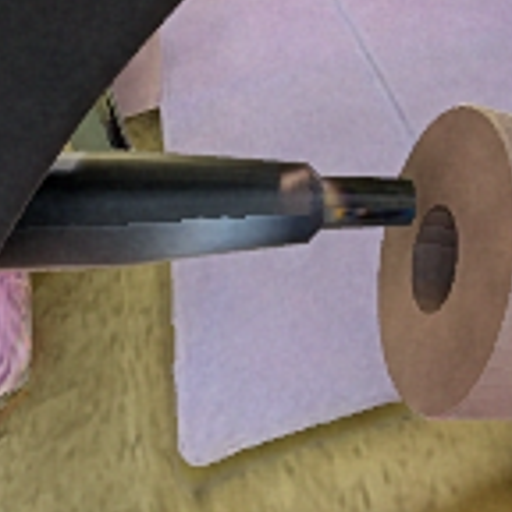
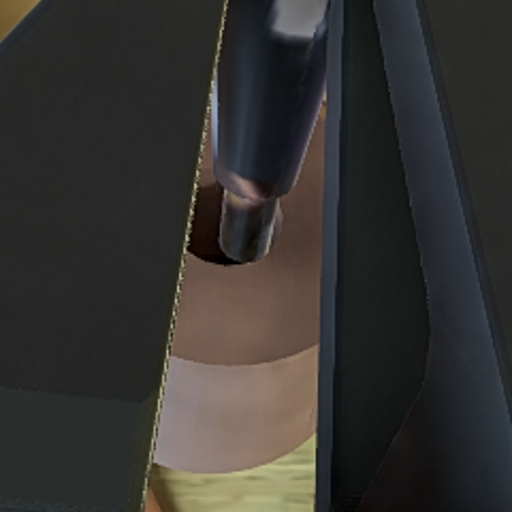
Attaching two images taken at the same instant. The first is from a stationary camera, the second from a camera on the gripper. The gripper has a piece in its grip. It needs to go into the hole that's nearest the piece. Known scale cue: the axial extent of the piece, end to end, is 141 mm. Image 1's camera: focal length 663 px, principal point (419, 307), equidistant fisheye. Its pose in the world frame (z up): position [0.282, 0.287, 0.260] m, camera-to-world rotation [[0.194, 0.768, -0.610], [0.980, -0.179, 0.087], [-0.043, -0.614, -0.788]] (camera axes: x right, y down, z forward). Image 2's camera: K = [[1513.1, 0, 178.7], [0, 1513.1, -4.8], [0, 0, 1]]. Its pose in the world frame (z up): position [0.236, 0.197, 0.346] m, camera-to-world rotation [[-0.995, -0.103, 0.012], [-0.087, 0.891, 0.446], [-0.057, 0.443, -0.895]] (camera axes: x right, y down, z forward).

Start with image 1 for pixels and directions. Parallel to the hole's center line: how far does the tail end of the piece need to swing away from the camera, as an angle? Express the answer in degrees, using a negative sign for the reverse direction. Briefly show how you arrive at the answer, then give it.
If it were straight, the piece would be seen about 68° from end-on
It's seen about 75° from end-on
Its tail end leans 75 - 68 = 7° away from the camera, so its leading end points toward the camera
Final answer: -7
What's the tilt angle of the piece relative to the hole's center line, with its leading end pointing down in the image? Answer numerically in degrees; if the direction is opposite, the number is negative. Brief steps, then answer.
Leading end at (409, 202)
30 mm back along its center line: (135, 203)
If it were straight, that would be at (135, 164)
The difference has a component of 38.6 px down in the image
At about 9.64 px/mm, that's 38.6 / 9.64 = 4.0 mm
Its tail end leans asin(4.0 / 30) = 8° that way, so its leading end points up in the image
Final answer: -8
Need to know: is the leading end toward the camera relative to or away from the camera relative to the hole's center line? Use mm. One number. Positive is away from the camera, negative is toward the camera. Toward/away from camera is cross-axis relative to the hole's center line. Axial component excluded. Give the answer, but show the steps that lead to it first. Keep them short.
Image 1: leading end at (409, 202), hole at (433, 259)
Image 2: leading end at (244, 243), hole at (224, 215)
Let g be the gap along the axis, d the offset away from image 1's camera, and s the offset downward in image 1
s ≈ -6.1 mm
In image 1 it looks 3.4 mm out along the axis: 0.91 g + 0.41 d + 0.02 s = 3.4
In image 2 it looks 2.6 mm across the axis (right is positive): 0.71 d - 0.7 s = 2.6
Solving: g = 4.9 mm, d = -2.4 mm
Final answer: -2.4
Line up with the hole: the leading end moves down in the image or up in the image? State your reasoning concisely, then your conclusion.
Leading end at (409, 202), hole at (433, 259)
Gap along the axis ≈ 4.9 mm
Pushed straight in, it lands at (449, 208)
Its miss has a component of 52.5 px up in the image
Scale that way ≈ 8.54 px/mm
Offset = 52.5 / 8.54 = 6.1 mm
Final answer: Down
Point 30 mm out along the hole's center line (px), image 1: (174, 228)
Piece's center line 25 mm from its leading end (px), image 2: (269, 77)
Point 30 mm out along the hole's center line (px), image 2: (248, 58)
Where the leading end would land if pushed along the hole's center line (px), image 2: (240, 265)
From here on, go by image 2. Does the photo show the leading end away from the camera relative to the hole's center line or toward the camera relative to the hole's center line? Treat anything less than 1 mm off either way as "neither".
Toward
